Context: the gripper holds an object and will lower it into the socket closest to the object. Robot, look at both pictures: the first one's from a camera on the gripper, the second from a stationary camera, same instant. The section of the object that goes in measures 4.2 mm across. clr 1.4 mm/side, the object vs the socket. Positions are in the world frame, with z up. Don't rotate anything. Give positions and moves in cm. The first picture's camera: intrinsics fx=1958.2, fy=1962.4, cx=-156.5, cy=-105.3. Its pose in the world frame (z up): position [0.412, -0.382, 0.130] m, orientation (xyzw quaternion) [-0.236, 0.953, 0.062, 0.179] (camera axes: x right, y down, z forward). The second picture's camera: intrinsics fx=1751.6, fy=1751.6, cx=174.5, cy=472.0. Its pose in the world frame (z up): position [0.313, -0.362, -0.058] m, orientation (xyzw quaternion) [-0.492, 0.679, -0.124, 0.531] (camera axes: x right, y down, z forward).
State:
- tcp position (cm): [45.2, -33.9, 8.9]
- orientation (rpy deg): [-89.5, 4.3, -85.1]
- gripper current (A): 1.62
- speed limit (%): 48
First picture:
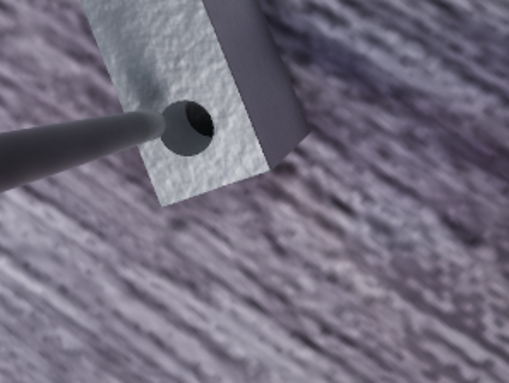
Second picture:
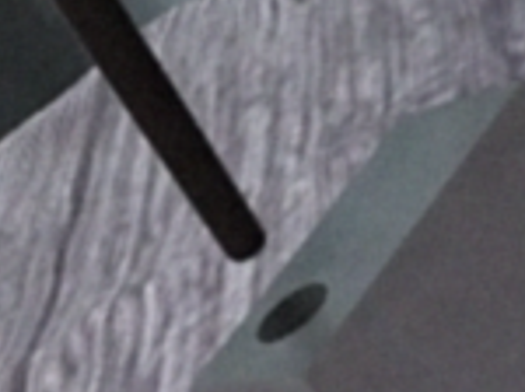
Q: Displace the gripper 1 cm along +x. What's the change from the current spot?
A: [1.0, 0.0, 0.0]
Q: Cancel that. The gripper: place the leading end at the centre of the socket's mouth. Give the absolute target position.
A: [44.9, -33.9, 8.4]
